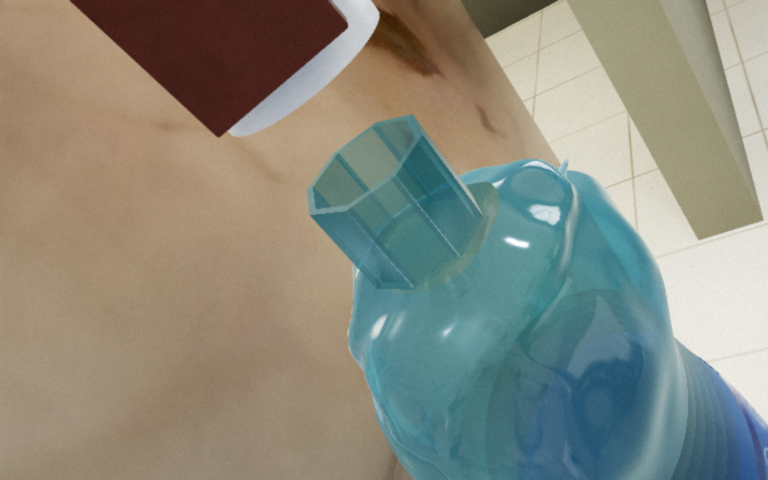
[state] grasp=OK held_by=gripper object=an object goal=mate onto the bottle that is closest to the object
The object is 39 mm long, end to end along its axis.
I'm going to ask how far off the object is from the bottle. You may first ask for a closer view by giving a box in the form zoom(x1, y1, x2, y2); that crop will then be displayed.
zoom(220, 0, 610, 390)
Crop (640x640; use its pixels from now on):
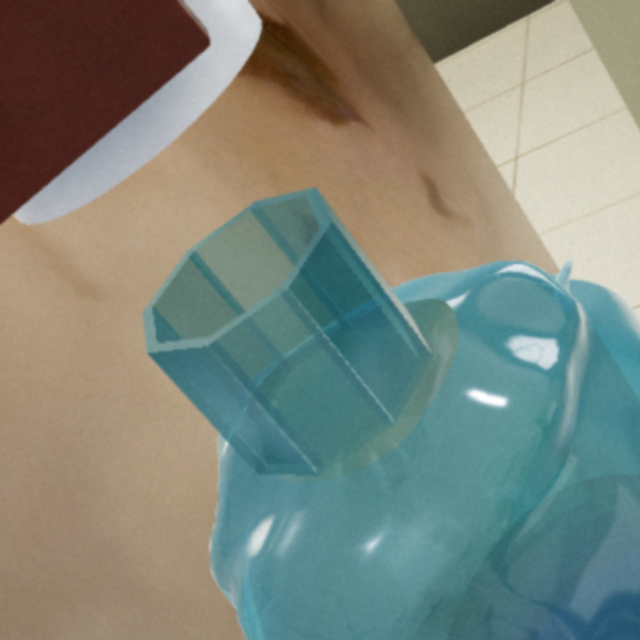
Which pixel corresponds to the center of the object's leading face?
[134, 115]
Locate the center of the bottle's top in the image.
[232, 268]
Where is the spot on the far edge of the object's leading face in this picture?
[111, 88]
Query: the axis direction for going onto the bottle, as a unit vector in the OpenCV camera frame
[0.57, 0.66, 0.48]
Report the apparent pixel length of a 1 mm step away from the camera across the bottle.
3.7
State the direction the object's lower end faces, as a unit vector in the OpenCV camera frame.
[0.58, 0.66, 0.47]
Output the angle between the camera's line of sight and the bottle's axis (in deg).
67°
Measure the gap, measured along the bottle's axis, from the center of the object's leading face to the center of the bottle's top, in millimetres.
19 mm
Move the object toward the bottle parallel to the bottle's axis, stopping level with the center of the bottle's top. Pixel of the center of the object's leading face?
[248, 256]
